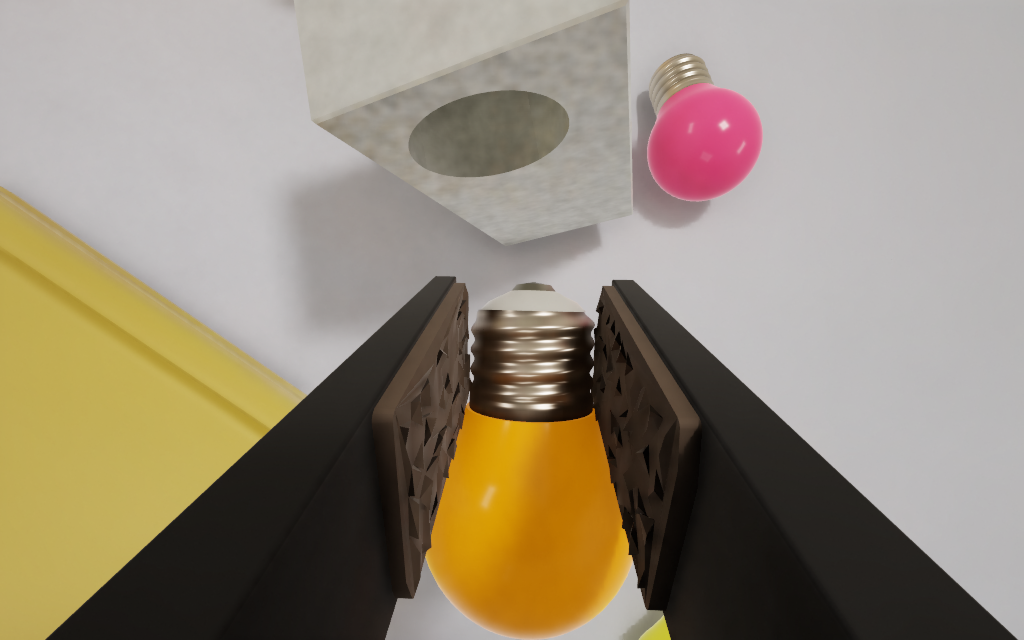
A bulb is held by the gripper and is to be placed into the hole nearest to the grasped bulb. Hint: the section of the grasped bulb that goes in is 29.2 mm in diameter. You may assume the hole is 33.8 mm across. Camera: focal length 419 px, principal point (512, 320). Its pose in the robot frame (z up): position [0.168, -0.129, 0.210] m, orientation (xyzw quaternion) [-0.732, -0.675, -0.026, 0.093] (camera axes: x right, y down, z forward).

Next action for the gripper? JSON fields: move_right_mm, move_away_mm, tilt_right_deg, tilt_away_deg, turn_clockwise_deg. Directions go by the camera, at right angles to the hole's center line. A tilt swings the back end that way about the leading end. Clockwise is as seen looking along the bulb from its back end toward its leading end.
{"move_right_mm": -3.8, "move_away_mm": 1.6, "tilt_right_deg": 12, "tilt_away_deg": -5, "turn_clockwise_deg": 0}

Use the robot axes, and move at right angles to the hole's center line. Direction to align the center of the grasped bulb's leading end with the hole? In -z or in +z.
-z

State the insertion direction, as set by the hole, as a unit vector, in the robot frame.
[-1.00, -0.09, 0.00]

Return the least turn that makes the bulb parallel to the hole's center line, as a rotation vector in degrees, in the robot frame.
[1, -7, 10]

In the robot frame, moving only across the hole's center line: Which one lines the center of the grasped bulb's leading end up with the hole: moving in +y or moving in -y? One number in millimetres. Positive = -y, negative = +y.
3
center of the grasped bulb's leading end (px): (533, 282)
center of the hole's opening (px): (489, 141)
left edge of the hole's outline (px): (411, 157)
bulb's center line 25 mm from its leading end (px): (530, 405)
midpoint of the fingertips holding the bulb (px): (531, 342)
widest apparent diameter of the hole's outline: 163 px
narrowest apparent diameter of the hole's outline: 83 px
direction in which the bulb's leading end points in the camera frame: [0.02, -1.00, -0.02]
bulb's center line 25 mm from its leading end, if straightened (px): (556, 405)
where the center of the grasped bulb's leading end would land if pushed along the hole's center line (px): (507, 134)
